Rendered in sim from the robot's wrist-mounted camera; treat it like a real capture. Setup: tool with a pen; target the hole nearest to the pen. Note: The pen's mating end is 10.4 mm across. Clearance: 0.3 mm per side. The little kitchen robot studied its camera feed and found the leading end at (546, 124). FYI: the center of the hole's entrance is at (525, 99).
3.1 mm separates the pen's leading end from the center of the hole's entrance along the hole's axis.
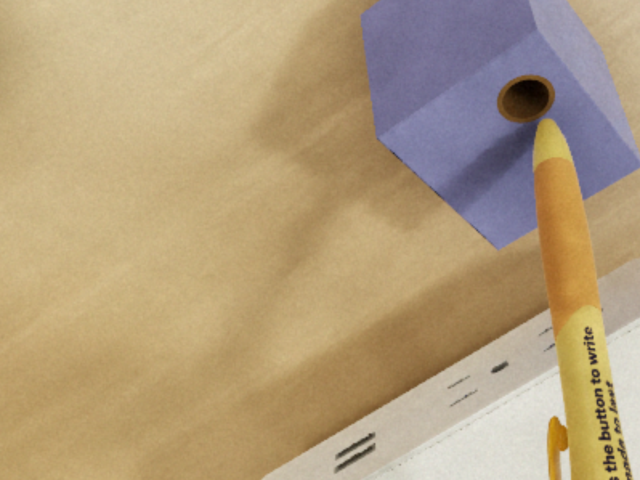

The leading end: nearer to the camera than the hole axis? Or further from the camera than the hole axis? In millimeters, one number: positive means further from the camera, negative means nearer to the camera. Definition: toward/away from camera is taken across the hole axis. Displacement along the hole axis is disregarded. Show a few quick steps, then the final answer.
Leading end at (546, 124), hole at (525, 99)
Gap along the axis ≈ 3.1 mm
Pushed straight in, it lands at (544, 115)
Its miss has a component of 21.4 px further from the camera
Scale that way ≈ 3.32 px/mm
Offset = 21.4 / 3.32 = 6.4 mm
Answer: 6.4

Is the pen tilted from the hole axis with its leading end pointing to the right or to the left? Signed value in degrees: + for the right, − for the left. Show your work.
Leading end at (546, 124)
50 mm back along its center line: (571, 287)
If it were straight, that would be at (592, 284)
The difference has a component of 21.4 px to the left
At about 4.92 px/mm, that's 21.4 / 4.92 = 4.3 mm
Its tail end leans asin(4.3 / 50) = 5° that way, so its leading end points to the right
Answer: 5
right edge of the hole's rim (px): (549, 91)
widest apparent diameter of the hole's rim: 48 px
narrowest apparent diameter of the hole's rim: 37 px
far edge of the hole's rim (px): (531, 117)
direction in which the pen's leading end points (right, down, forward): [-0.05, -0.82, 0.57]
